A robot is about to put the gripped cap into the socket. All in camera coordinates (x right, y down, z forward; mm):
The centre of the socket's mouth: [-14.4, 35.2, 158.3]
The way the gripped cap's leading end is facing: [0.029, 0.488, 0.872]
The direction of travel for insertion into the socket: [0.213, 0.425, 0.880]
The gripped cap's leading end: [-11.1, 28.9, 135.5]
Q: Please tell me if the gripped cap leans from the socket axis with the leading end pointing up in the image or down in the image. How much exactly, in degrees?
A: 3° down
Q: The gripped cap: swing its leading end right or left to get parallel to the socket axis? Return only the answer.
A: Right
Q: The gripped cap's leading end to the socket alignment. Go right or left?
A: Left
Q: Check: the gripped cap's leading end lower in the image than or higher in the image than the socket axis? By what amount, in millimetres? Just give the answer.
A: 4.2 mm lower
